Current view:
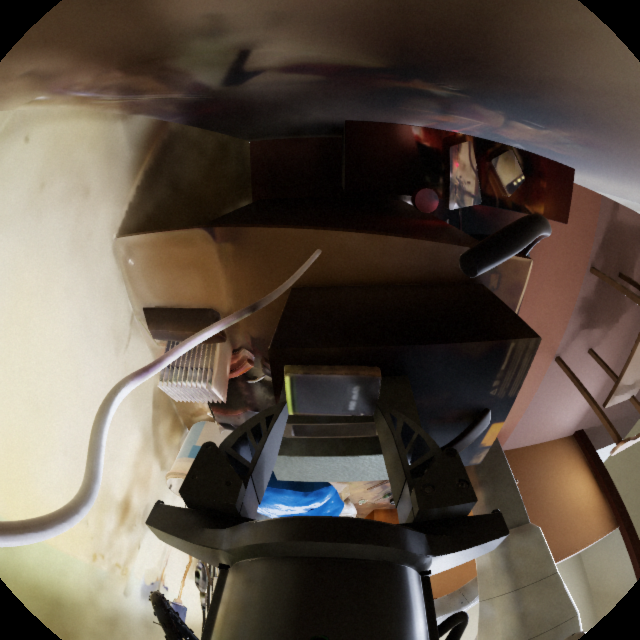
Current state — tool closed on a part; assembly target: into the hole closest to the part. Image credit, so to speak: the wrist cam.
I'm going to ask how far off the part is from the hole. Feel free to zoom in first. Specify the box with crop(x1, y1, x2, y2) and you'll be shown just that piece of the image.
crop(250, 310, 420, 480)
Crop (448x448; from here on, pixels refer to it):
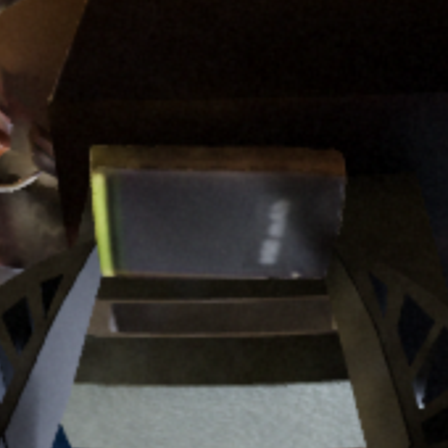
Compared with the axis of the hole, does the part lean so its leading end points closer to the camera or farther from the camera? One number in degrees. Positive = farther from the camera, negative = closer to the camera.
1.1
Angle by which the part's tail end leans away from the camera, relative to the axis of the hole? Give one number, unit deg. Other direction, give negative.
-1.1
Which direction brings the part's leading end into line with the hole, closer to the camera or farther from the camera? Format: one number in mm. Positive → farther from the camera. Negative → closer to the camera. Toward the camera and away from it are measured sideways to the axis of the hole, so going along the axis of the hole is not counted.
1.9
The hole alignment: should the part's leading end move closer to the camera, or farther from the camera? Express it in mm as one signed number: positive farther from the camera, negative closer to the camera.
1.9
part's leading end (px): (217, 272)
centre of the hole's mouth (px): (222, 317)
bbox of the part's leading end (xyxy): [116, 261, 327, 282]
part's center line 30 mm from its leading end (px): (212, 184)
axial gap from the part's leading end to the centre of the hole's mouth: 20.7 mm
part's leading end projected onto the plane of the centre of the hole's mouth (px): (221, 323)
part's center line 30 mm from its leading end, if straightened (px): (209, 183)
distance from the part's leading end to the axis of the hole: 1.9 mm
